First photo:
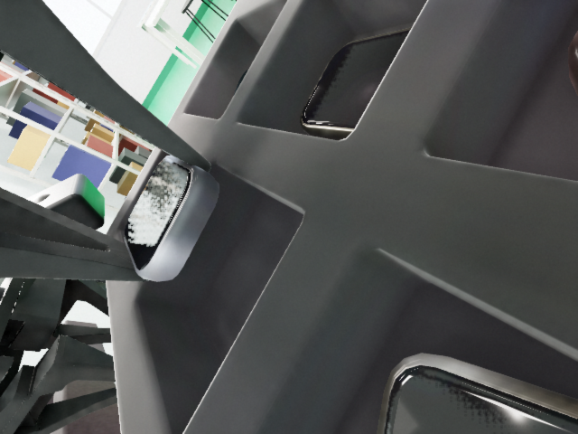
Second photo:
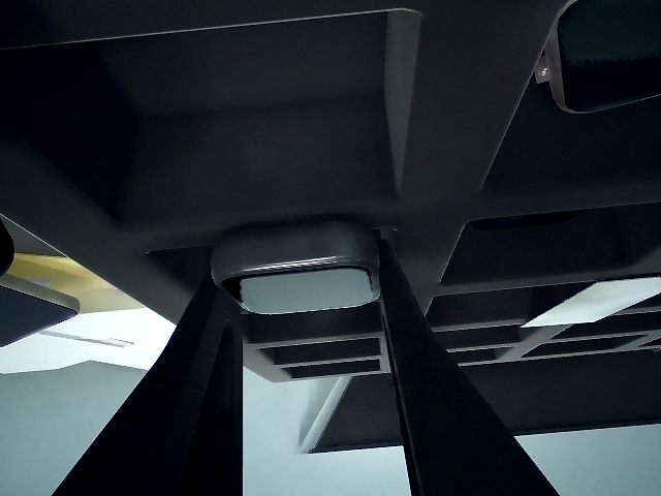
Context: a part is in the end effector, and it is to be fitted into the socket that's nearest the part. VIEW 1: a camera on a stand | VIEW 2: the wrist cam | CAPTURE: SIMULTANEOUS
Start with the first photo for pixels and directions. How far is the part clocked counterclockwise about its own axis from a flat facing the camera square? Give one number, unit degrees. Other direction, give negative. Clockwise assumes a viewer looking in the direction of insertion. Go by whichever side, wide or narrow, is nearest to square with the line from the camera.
-10

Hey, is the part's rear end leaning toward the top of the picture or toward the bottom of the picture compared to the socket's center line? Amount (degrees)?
0°

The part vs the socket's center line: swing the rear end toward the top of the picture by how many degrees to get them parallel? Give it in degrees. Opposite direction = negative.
0

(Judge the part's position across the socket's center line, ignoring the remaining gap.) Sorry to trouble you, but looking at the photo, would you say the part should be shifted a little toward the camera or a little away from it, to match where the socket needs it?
toward

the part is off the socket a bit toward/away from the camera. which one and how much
away, 21.2 mm

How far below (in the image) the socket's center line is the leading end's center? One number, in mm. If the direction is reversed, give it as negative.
-13.5

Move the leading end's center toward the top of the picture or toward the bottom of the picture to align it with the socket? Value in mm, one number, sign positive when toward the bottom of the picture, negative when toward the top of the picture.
+13.5
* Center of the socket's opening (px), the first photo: [196, 268]
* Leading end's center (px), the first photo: [183, 218]
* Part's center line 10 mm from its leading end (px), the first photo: [156, 208]
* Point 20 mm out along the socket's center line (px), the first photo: [125, 248]
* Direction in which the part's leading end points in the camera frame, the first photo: [0.67, 0.36, 0.65]
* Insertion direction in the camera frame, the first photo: [0.67, 0.37, 0.64]
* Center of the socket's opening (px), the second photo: [285, 274]
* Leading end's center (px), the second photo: [301, 248]
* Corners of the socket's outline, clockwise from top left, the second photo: [142, 253], [397, 228], [388, 290], [206, 307]
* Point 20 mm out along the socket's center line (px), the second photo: [289, 344]
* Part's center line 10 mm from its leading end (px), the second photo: [304, 288]
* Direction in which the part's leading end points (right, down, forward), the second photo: [-0.07, -0.95, 0.31]
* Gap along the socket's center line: 0.9 mm
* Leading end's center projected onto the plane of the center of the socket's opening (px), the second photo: [301, 245]
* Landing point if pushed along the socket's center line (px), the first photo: [186, 219]

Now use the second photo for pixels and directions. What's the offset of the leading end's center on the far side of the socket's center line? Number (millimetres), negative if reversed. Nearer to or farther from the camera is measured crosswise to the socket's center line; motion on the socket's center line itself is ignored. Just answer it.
-24.7

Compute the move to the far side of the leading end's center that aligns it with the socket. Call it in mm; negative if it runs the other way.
+24.7
